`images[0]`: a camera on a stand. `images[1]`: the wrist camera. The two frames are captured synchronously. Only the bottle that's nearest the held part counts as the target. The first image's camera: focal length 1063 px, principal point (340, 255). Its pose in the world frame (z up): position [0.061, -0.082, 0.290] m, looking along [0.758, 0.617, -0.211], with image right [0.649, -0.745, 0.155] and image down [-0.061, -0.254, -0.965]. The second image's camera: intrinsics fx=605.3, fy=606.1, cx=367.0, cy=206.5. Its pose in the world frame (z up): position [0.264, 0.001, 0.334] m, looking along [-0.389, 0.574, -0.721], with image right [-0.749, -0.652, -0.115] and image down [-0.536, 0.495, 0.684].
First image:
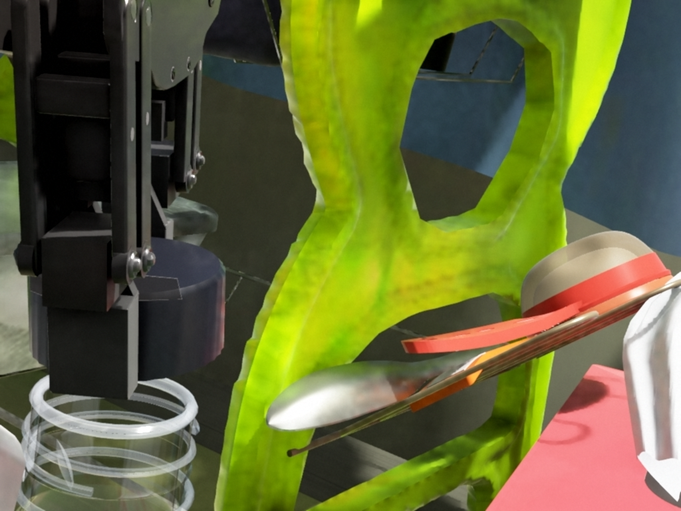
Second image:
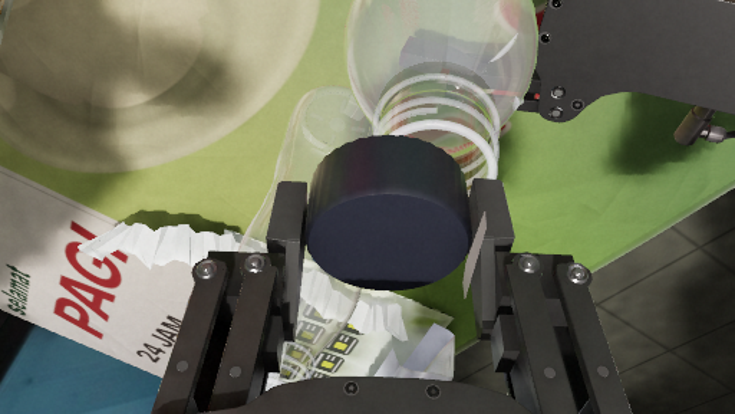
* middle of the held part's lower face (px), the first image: (128, 342)
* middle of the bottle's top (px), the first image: (115, 394)
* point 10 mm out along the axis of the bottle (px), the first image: (121, 347)
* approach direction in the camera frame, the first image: [-0.15, 0.97, 0.21]
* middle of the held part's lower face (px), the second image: (388, 192)
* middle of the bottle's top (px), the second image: (433, 175)
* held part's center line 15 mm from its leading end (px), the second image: (388, 238)
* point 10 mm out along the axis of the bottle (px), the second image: (431, 200)
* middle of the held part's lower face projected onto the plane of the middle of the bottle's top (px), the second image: (390, 173)
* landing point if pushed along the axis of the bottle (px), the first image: (124, 376)

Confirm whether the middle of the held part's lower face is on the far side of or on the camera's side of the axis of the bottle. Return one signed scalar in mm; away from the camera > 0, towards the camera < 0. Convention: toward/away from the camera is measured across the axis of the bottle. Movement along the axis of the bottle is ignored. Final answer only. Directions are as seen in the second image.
0.8

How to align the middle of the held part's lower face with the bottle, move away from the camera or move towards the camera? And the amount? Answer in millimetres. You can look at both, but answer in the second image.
towards, 0.8 mm

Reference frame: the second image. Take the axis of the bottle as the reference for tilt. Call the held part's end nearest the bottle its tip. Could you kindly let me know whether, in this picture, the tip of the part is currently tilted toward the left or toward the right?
The tip is tilted toward the left.

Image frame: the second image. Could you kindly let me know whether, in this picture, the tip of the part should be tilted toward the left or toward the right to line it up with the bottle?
The tip should be tilted toward the right.

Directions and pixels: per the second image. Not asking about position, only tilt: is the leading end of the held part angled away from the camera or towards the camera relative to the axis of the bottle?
towards
